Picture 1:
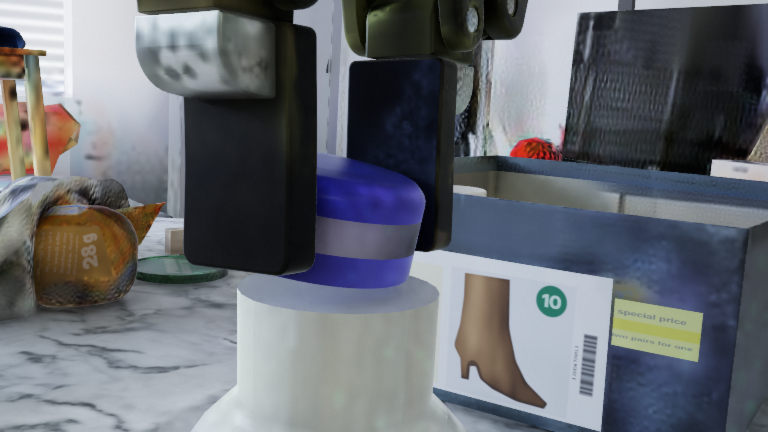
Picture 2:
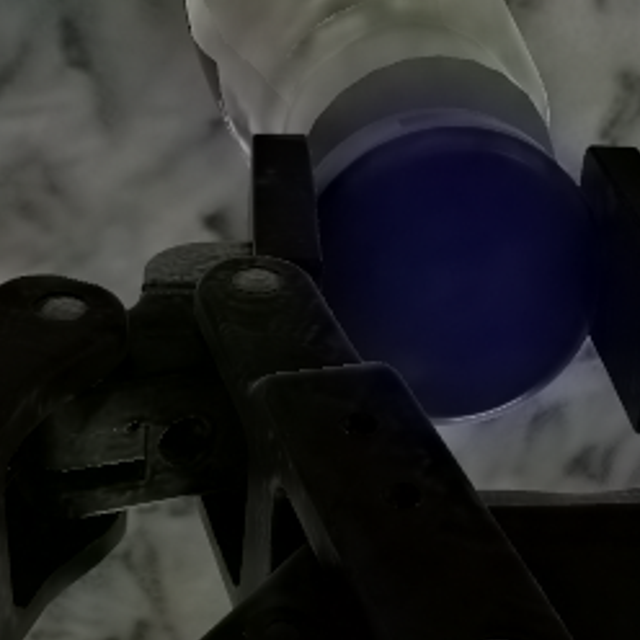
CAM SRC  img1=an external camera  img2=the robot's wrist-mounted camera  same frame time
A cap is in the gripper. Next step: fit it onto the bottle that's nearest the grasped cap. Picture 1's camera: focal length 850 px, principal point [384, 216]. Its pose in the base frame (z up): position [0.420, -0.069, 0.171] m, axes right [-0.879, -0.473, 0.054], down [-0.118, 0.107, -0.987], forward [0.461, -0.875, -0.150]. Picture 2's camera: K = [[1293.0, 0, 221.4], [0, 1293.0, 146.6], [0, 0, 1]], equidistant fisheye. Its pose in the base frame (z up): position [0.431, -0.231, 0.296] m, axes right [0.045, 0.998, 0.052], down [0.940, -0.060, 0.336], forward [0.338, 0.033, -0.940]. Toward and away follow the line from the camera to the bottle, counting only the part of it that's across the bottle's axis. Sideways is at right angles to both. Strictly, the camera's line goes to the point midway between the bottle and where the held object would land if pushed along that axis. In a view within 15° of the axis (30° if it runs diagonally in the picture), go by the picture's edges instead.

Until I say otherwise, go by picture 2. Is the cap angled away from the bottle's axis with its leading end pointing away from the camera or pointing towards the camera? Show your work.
If it were straight, the cap would be seen about 27° from end-on
It's seen about 19° from end-on
Its back end leans 27 - 19 = 8° towards the camera, so its leading end points away from the camera
So: away
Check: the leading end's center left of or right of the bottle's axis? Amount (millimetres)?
left, 3.5 mm
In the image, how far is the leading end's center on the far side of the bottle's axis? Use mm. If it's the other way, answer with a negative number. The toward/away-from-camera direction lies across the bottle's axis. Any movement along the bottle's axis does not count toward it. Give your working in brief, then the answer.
Picture 2: leading end at [433, 247], bottle at [427, 182]
Picture 1: leading end at [304, 256], bottle at [339, 287]
Let g be the gap along the axis, d the offset away from picture 2's camera, and s the offset to the right in picture 2
s ≈ -3.5 mm
In picture 2 it looks 8.1 mm out along the axis: 0.41 g + 0.91 d + 0.02 s = 8.1
In picture 1 it looks 5.3 mm out along the axis: 0.97 g + 0.02 d - 0.23 s = 5.3
Solving: g = 4.5 mm, d = 7.0 mm
So: 7.0
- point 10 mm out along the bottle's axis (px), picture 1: [342, 232]
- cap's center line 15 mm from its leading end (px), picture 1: [319, 176]
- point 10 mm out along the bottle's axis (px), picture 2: [443, 210]
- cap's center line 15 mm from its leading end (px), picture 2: [451, 281]
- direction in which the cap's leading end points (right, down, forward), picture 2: [0.01, -0.20, 0.98]
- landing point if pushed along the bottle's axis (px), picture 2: [426, 234]
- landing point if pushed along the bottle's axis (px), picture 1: [303, 280]
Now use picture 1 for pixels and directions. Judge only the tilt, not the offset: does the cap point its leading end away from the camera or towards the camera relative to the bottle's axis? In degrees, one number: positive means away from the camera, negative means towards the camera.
2
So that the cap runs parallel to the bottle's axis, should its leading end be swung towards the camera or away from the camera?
towards
